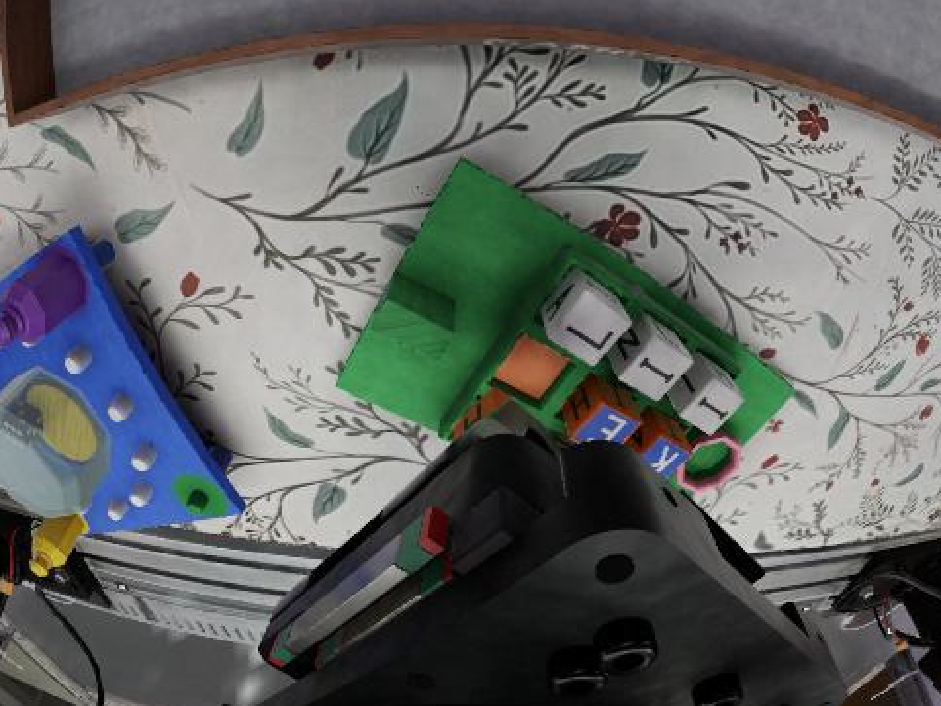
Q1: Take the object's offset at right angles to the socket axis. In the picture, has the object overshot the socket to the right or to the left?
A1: It has overshot to the left.

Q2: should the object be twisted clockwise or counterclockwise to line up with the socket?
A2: counterclockwise
